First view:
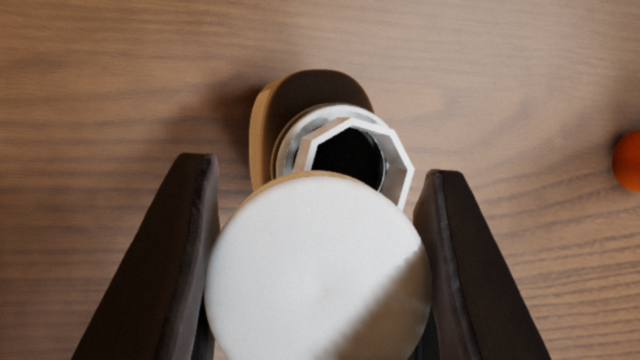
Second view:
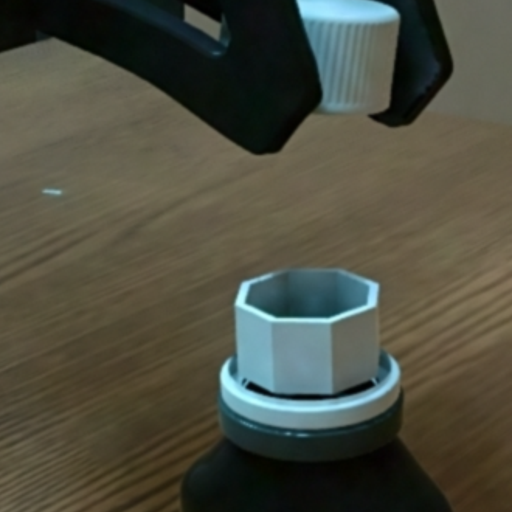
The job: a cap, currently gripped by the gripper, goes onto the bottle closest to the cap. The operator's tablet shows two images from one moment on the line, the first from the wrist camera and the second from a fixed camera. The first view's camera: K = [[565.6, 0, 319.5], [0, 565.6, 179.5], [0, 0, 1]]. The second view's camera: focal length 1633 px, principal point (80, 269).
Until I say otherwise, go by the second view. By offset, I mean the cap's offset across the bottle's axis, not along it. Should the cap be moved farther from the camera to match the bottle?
No

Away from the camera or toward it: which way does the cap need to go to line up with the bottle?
toward

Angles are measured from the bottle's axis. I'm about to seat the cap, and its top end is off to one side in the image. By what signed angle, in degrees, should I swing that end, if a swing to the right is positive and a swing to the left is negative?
-9°

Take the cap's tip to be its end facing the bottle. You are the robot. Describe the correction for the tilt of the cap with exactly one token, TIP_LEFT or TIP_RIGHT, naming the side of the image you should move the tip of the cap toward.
TIP_RIGHT

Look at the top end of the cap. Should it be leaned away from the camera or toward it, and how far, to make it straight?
Toward the camera, 5 degrees

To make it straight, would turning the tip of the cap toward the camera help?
No
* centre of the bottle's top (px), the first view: (358, 177)
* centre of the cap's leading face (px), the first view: (315, 267)
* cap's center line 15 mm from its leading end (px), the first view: (318, 290)
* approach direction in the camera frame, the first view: [-0.20, -0.12, 0.97]
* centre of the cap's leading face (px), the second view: (300, 95)
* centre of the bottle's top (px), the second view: (307, 294)
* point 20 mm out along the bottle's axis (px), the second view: (303, 178)
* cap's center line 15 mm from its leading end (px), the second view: (312, 6)
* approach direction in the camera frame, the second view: [0.08, 0.93, 0.36]
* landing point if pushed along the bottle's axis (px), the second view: (304, 255)
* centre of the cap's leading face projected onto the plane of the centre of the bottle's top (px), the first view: (288, 229)

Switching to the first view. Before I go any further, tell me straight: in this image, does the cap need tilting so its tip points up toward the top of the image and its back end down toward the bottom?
Yes

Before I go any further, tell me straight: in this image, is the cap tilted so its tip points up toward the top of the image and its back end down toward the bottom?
No
